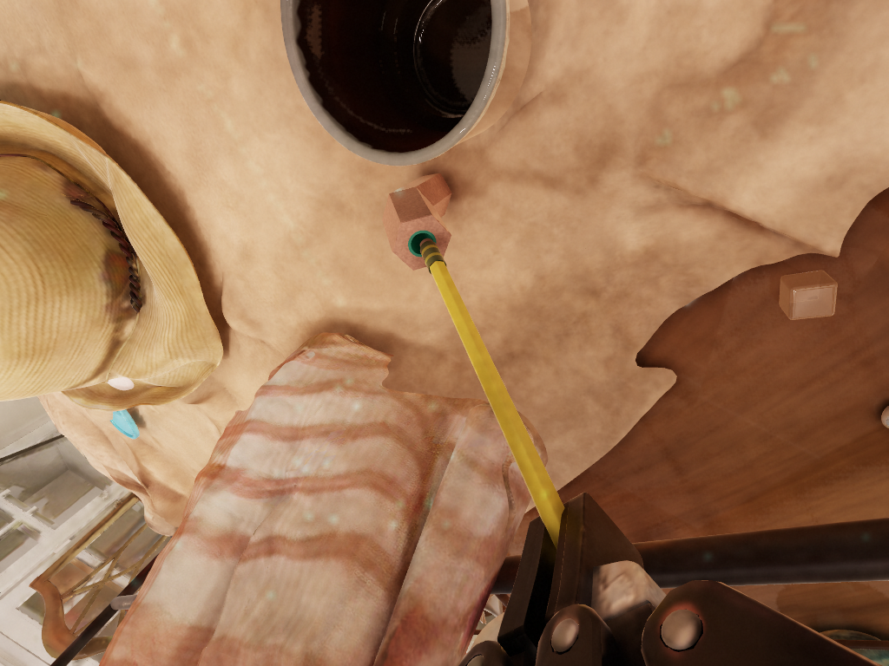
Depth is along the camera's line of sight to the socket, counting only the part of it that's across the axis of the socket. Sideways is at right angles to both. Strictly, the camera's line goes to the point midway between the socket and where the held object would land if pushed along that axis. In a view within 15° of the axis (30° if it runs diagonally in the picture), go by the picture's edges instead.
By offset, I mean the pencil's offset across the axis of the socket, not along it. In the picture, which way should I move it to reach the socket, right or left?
left
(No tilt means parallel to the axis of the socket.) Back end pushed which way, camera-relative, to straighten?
Toward the camera.
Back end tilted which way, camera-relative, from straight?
Away from the camera.
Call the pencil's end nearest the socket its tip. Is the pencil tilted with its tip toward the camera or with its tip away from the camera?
It's tilted 11° with its tip toward the camera.
